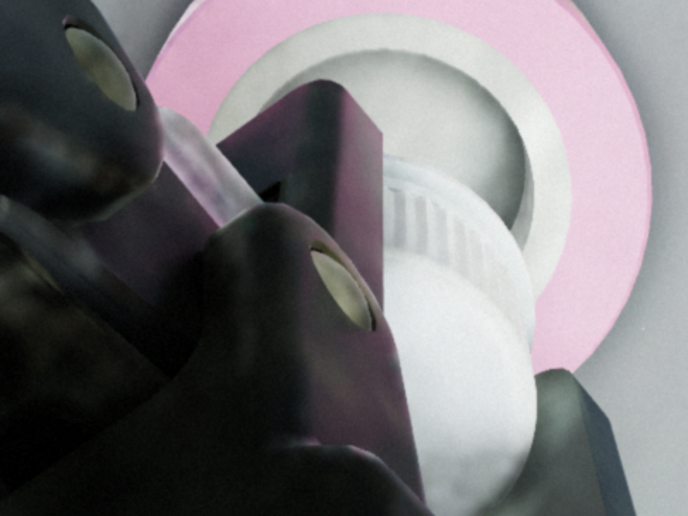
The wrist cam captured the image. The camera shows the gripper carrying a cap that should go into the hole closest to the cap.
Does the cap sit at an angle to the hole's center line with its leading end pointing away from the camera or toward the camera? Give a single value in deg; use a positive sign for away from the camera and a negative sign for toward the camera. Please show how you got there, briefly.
If it were straight, the cap would be seen about 19° from end-on
It's seen about 27° from end-on
Its rear end leans 27 - 19 = 8° away from the camera, so its leading end points toward the camera
Answer: -8
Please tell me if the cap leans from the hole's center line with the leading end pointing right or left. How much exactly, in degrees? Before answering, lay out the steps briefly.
Leading end at (359, 308)
10 mm back along its center line: (358, 369)
If it were straight, that would be at (359, 353)
The difference has a component of 1.3 px left
At about 13.39 px/mm, that's 1.3 / 13.39 = 0.1 mm
Its rear end leans asin(0.1 / 10) = 1° that way, so its leading end points right
Answer: Right, 1 degree
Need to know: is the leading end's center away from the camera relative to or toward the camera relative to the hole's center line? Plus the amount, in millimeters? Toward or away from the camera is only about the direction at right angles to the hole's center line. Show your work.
Leading end at (359, 308), hole at (382, 195)
Gap along the axis ≈ 32.4 mm
Pushed straight in, it lands at (360, 196)
Its miss has a component of 1.5 px away from the camera
Scale that way ≈ 9.88 px/mm
Offset = 1.5 / 9.88 = 0.2 mm
Answer: Away, 0.2 mm
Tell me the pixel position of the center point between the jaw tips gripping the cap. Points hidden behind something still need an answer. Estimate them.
(361, 322)
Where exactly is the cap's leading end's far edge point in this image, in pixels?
(362, 460)
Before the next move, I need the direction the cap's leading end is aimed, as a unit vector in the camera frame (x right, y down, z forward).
[0.11, -0.26, 0.96]
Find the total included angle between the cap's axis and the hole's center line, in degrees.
7 degrees
